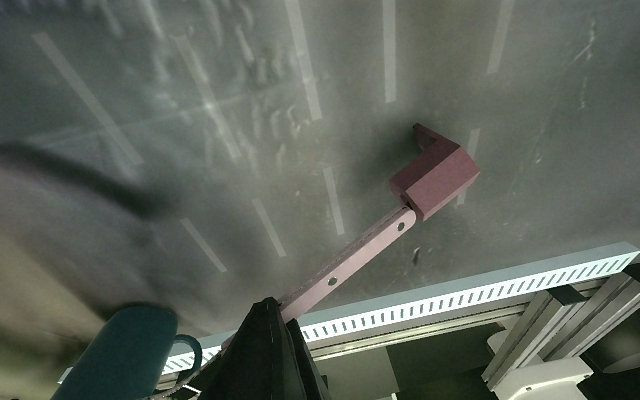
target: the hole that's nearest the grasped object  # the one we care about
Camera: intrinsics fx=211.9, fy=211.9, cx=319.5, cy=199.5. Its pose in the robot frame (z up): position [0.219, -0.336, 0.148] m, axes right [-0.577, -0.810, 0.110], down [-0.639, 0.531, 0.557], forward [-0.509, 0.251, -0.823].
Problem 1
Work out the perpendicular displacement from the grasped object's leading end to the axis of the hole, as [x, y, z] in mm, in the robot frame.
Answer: [-1.1, 2.1, -9.4]
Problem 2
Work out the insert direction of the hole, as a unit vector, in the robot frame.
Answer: [0.00, -0.98, -0.21]
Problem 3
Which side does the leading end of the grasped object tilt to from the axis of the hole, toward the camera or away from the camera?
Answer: Away
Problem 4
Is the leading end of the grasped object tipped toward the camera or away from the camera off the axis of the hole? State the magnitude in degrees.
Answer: Away, 15°
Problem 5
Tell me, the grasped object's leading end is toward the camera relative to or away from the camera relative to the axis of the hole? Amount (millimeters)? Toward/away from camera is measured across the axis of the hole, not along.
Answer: Unclear from this view: probably between 11 mm toward and 0 mm. A closer look or another angle would help.
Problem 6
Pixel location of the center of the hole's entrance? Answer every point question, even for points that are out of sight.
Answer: (405, 201)
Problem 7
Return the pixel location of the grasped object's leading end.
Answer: (410, 211)
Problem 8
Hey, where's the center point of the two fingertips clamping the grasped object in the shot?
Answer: (255, 321)
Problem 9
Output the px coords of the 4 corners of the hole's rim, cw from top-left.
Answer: (396, 191), (406, 197), (414, 211), (404, 204)
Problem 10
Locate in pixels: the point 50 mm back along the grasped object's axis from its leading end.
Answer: (339, 268)
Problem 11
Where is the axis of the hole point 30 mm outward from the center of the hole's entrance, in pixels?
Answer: (365, 232)
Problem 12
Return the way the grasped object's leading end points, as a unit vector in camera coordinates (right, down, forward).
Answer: [0.80, -0.57, 0.17]
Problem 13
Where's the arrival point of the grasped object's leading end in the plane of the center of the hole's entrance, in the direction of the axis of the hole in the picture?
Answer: (415, 207)
